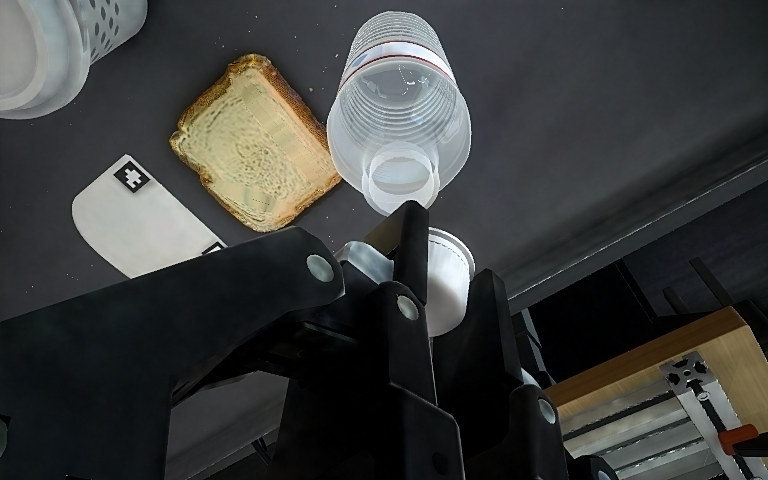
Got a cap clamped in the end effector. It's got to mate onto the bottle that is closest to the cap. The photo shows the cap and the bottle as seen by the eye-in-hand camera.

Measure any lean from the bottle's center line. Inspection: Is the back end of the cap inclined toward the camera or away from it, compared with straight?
The back end is inclined 6° away from the camera.
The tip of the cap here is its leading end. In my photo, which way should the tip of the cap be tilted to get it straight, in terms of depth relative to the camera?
Away from the camera
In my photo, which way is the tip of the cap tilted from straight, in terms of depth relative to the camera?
Toward the camera
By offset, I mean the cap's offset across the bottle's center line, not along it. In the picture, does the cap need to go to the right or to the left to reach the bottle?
It needs to go to the left.
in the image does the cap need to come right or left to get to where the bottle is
left
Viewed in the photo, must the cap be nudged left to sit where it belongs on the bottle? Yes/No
Yes
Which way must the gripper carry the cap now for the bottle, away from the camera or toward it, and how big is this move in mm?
Toward the camera, 5 mm.
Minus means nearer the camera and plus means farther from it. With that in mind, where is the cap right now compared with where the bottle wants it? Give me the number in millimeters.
+5 mm
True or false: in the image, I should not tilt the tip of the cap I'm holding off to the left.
False
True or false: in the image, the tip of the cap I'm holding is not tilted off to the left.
True
